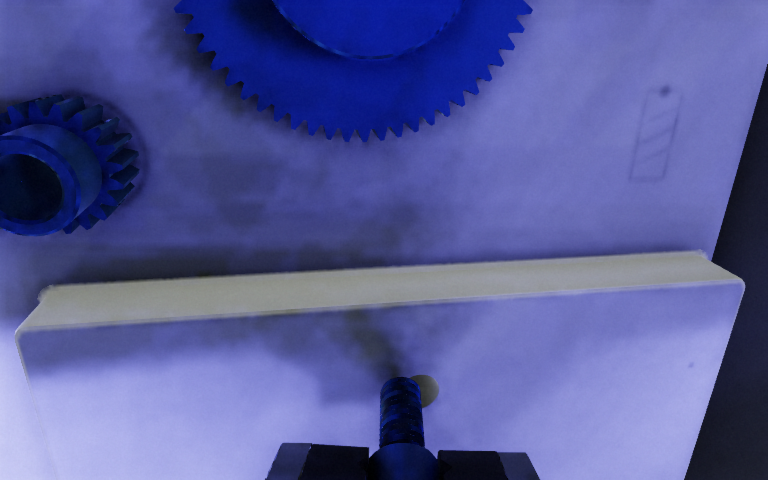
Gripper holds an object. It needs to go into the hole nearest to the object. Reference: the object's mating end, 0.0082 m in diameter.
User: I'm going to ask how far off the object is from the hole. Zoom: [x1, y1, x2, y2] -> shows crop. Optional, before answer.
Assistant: [280, 290, 470, 480]
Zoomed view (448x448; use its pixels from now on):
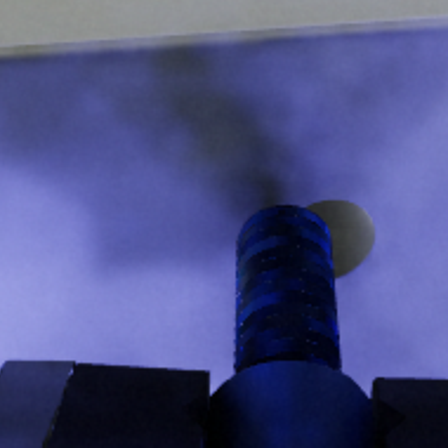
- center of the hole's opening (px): (327, 241)
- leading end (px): (284, 238)
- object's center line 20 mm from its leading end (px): (286, 423)
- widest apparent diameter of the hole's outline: 97 px
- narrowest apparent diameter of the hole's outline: 77 px
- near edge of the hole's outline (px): (315, 204)
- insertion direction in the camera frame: [-0.17, -0.38, 0.91]
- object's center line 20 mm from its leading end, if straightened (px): (337, 415)
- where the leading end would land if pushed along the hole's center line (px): (276, 212)
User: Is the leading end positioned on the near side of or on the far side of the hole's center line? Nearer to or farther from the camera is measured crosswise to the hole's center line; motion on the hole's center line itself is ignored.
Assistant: near side
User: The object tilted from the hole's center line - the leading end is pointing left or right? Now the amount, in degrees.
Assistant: right, 10.6°
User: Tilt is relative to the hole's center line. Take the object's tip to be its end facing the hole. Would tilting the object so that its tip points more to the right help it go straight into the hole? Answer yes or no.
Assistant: no
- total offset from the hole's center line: 6 mm
